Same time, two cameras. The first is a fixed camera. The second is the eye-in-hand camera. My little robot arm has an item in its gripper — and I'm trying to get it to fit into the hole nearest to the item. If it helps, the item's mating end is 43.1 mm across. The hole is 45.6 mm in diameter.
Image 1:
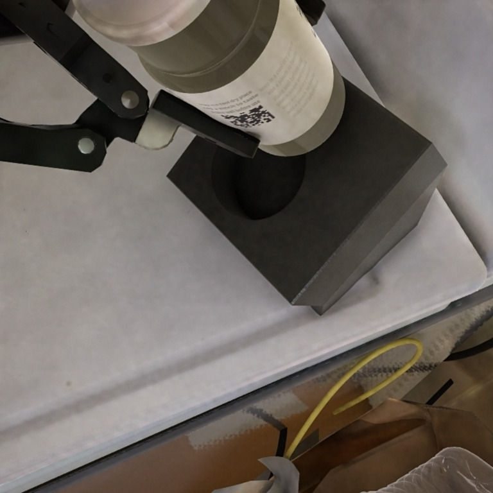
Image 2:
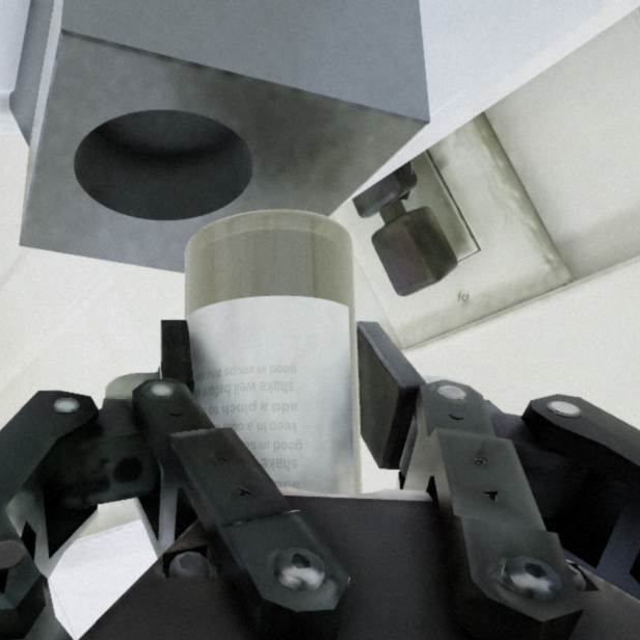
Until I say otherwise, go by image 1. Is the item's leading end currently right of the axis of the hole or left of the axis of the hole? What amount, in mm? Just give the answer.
Right, 22.8 mm

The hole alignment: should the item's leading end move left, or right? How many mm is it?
Left, 22.8 mm

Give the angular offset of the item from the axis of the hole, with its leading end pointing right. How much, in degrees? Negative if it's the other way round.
-6

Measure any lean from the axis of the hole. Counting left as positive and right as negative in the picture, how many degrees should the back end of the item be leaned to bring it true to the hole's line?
6°

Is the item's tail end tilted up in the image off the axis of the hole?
No

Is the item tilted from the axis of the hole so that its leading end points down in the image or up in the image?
Up

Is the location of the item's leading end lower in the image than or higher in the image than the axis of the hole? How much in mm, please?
Higher, 20.1 mm

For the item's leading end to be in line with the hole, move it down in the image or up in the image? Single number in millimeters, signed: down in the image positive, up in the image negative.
20.1
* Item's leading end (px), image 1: [292, 104]
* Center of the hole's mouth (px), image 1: [256, 167]
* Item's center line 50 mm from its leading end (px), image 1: [244, 55]
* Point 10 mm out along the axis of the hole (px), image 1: [245, 162]
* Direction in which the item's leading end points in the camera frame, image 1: [0.38, 0.07, 0.92]
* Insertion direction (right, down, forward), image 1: [0.47, 0.10, 0.88]
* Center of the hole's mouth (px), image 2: [162, 172]
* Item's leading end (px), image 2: [266, 243]
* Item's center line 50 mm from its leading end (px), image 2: [269, 430]
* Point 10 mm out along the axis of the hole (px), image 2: [161, 206]
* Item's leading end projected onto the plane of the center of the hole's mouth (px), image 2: [266, 200]
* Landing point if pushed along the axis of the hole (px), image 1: [305, 114]

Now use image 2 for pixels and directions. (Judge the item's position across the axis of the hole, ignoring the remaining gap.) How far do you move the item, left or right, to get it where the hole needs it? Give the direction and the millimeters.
27.1 mm left

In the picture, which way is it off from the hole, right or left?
right

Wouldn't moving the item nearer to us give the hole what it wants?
Yes
